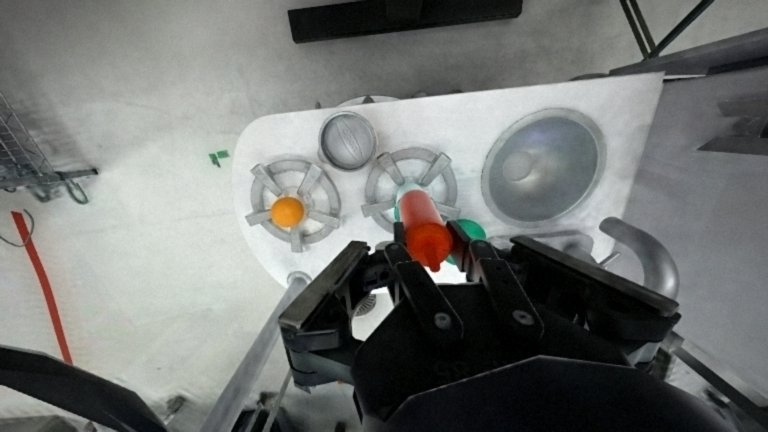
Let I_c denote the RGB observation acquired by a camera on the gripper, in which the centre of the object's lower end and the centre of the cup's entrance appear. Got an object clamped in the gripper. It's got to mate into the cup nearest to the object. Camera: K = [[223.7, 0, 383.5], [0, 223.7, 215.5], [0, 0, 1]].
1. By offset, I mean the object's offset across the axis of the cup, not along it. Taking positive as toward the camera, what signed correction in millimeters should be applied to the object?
-13.8 mm
